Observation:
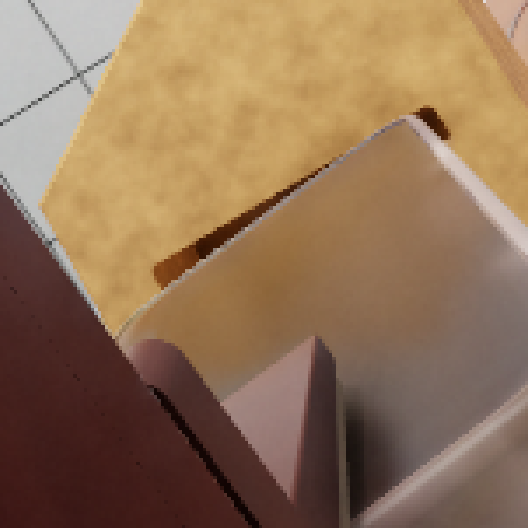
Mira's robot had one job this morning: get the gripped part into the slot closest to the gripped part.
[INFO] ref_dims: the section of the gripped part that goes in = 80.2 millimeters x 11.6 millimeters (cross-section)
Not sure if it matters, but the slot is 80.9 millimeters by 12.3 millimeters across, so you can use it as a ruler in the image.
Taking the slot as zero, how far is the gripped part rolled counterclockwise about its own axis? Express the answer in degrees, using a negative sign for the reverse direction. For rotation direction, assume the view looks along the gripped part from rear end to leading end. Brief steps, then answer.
Across its leading end, its midline runs from (158, 323) to (397, 145)
Matched to the slot, that would run from (152, 312) to (404, 155)
So it's rolled about 5° counterclockwise
Answer: 5
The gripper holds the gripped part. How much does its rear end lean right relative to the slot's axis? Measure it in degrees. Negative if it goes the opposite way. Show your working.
Leading end at (278, 234)
50 mm back along its center line: (276, 296)
If it were straight, that would be at (213, 307)
The difference has a component of 61.6 px right
At about 5.46 px/mm, that's 61.6 / 5.46 = 11.3 mm
Its rear end leans asin(11.3 / 50) = 13° that way, so its leading end points left
Answer: 13
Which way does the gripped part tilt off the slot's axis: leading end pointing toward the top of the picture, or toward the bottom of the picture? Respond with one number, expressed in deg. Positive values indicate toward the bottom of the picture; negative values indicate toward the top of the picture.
3
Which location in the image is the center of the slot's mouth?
(299, 211)
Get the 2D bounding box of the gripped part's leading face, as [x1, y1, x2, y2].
[143, 125, 412, 343]
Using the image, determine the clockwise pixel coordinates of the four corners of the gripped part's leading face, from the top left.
(143, 302), (382, 125), (412, 165), (173, 343)
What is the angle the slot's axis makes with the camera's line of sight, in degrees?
19
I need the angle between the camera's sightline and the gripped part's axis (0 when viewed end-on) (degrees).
12
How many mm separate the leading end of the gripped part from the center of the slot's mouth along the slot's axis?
Hard to tell from this far: roughly 13 to 42 mm. A closer look would help.
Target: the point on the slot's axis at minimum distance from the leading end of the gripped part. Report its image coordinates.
(279, 232)
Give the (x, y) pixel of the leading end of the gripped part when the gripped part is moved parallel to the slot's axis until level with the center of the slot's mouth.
(297, 212)
